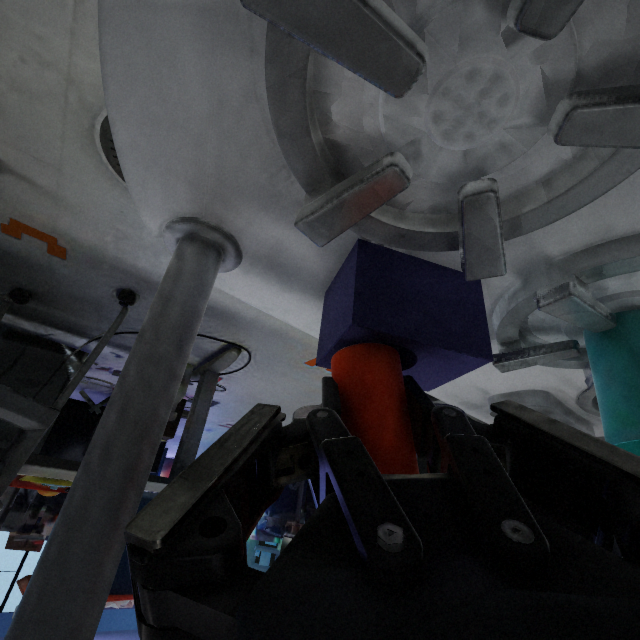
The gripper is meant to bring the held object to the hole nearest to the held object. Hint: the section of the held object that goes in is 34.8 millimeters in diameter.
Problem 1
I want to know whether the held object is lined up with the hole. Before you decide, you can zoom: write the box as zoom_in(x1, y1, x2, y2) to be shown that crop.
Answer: zoom_in(260, 280, 500, 520)
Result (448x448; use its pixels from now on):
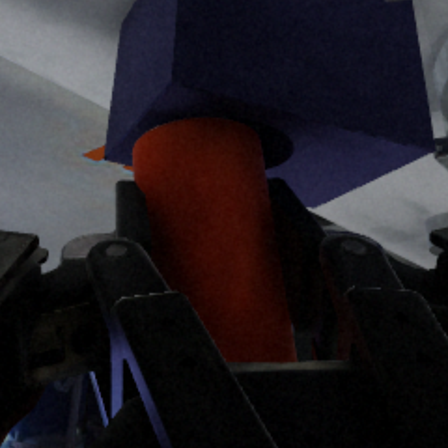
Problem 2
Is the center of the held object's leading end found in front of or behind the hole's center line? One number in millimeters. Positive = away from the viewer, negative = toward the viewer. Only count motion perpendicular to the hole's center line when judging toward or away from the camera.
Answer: -6
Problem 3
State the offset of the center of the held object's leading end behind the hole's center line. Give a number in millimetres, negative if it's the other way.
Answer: -6
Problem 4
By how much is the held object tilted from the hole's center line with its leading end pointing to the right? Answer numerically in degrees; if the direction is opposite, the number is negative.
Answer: -8.3
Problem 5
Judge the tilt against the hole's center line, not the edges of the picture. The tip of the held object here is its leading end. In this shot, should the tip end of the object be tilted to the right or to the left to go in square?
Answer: It should be tilted to the right.
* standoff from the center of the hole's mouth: 3 mm
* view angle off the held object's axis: 64.9 deg
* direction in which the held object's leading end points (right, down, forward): [-0.03, -0.85, 0.53]
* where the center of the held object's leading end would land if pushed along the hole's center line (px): (195, 136)
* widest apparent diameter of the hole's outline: 136 px
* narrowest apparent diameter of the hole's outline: 56 px
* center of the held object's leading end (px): (195, 145)
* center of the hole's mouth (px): (225, 147)
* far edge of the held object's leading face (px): (195, 170)
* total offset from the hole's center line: 10 mm
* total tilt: 8.3 deg
